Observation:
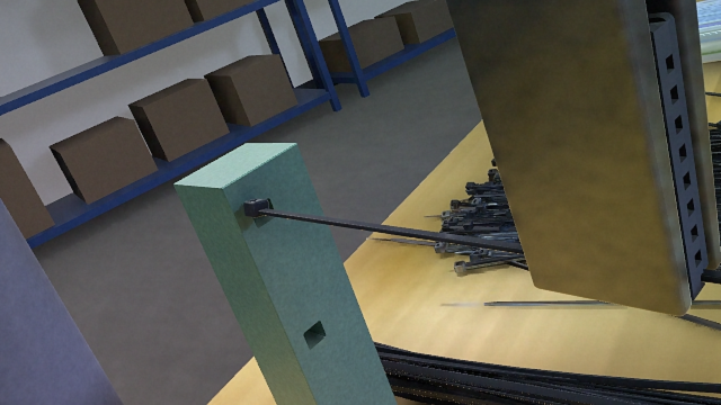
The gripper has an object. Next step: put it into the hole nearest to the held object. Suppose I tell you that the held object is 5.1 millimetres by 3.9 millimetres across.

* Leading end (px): (250, 207)
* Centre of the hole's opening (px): (263, 213)
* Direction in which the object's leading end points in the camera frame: [-0.67, -0.07, 0.74]
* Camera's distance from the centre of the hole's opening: 18.5 cm
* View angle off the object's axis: 33°

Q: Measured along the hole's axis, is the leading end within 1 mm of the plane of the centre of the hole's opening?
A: Yes
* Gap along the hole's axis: 0 mm
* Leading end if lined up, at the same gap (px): (264, 213)
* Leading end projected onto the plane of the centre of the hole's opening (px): (249, 207)

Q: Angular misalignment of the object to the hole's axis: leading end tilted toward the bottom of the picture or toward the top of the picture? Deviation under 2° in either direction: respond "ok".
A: ok

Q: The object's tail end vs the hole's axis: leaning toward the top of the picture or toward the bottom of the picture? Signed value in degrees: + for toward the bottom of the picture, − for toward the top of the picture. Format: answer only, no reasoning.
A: 1

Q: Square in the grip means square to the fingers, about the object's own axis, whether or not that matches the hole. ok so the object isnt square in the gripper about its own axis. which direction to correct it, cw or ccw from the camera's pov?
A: ccw

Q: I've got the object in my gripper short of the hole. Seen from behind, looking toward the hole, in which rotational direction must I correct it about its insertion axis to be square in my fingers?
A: Counter-clockwise

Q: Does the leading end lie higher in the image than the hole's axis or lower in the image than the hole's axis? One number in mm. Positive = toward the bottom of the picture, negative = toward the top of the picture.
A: -1

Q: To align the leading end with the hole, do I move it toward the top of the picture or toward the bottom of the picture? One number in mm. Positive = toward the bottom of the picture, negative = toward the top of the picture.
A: 1

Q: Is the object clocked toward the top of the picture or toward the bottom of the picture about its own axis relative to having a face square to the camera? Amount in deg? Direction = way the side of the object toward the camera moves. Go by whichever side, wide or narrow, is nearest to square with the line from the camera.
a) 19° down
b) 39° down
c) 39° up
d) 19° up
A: a

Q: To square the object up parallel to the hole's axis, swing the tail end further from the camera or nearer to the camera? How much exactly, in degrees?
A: Further, 1°

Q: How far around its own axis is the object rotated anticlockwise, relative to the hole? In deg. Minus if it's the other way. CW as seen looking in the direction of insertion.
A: -17

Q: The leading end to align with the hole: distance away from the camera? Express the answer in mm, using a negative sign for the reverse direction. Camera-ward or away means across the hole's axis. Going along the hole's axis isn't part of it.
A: 5
